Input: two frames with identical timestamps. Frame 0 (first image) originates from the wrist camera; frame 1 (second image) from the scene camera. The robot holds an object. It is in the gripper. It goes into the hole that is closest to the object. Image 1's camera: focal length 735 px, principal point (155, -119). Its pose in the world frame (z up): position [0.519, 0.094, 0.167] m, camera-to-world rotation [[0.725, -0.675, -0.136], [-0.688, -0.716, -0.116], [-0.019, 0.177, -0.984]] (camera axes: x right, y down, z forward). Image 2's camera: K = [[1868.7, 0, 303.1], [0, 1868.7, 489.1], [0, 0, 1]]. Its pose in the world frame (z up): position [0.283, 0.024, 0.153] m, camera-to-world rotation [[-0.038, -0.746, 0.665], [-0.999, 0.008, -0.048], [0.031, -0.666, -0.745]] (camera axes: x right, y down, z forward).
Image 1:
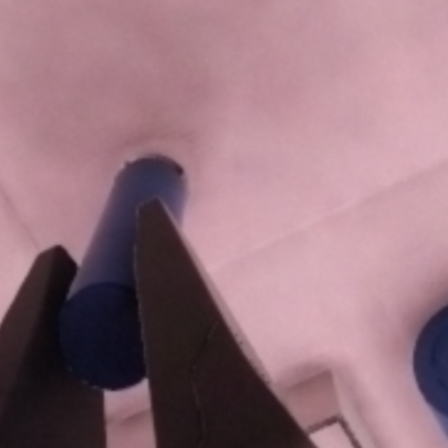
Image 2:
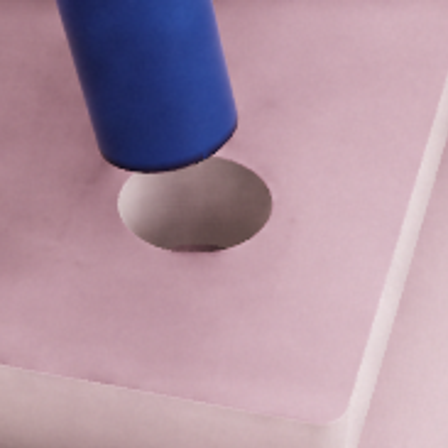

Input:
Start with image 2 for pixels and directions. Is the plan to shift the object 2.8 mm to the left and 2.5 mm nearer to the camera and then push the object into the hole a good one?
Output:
No. That move goes the wrong way. Tilt the object's tail end 11.0° to the right and 3.7° nearer to the camera, pivoting on its leading end. Shift the object 2.8 mm to the right and 2.5 mm nearer to the camera. Then slide it straight in.
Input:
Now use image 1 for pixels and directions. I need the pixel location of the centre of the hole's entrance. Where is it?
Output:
(151, 189)
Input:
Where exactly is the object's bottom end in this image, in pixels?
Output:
(149, 194)
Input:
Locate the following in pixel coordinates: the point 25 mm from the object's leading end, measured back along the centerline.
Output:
(133, 252)
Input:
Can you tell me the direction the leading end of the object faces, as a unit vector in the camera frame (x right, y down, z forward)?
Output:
[0.11, 0.00, 0.99]
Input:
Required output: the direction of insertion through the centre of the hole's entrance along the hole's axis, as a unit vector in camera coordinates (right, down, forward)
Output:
[0.02, -0.18, 0.98]
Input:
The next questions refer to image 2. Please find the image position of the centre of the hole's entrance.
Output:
(195, 201)
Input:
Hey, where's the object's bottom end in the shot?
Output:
(168, 133)
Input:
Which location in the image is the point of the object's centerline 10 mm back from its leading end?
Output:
(148, 55)
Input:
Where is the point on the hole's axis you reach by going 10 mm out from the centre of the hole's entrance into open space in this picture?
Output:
(194, 130)
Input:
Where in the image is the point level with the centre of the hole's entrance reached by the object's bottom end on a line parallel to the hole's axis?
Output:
(170, 188)
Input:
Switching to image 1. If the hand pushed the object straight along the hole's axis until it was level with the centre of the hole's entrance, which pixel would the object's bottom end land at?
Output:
(150, 173)
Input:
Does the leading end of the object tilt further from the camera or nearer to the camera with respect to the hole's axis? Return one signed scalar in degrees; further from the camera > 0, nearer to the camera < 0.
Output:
10.2
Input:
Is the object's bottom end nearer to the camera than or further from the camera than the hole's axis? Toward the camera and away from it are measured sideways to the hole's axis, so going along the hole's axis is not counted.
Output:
nearer
